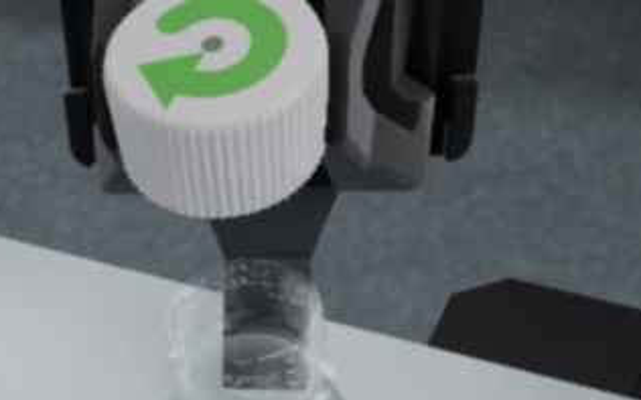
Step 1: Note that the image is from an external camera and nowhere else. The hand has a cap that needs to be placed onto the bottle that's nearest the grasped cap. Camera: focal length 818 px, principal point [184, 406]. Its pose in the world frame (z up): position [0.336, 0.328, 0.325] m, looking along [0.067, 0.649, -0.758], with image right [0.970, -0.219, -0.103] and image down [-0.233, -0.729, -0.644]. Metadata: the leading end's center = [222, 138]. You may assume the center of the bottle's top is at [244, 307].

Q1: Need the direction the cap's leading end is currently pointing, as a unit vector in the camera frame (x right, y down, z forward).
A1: [0.13, 0.46, 0.88]
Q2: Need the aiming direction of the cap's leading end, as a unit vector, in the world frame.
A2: [0.07, 0.20, -0.98]
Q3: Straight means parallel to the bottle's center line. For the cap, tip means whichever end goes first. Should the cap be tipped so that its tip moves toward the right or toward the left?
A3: Its tip should move toward the left.
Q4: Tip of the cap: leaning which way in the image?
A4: Right
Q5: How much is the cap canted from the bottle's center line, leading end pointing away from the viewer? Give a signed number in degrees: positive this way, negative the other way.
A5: 12
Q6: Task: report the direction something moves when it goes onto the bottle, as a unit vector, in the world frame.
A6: [0.00, 0.00, -1.00]
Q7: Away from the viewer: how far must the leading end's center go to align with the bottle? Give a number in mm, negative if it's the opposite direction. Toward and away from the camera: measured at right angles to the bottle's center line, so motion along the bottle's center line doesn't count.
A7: -4.9
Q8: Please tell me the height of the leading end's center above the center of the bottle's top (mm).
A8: 30.8
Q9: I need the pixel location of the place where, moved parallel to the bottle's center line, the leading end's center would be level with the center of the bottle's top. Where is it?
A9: [234, 289]
